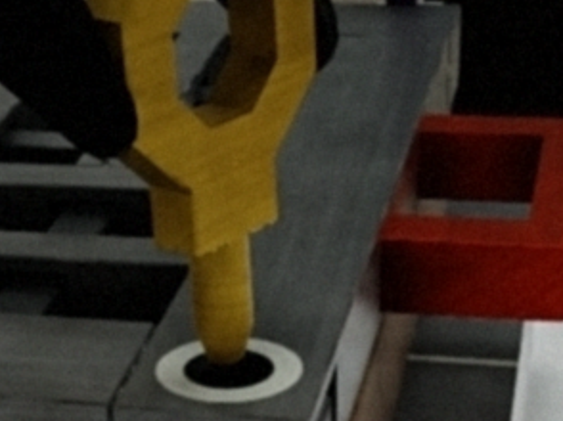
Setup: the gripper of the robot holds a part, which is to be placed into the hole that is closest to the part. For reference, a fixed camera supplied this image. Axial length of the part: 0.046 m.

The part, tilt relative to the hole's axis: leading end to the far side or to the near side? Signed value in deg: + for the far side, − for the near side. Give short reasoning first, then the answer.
Leading end at [226, 358]
30 mm back along its center line: [204, 69]
If it were straight, that would be at [219, 70]
The difference has a component of 1.6 px to the far side
At about 3.13 px/mm, that's 1.6 / 3.13 = 0.5 mm
Its top leans asin(0.5 / 30) = 1° that way, so its leading end points to the near side
Answer: -1
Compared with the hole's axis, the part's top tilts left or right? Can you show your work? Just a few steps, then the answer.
Leading end at [226, 358]
30 mm back along its center line: [204, 69]
If it were straight, that would be at [219, 70]
The difference has a component of 15.2 px left
At about 10.68 px/mm, that's 15.2 / 10.68 = 1.4 mm
Its top leans asin(1.4 / 30) = 3° that way, so its leading end points right
Answer: Left
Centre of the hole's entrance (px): [228, 368]
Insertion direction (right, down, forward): [0.06, 0.88, 0.48]
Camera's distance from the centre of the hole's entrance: 18.2 cm
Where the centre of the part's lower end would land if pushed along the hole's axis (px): [226, 372]
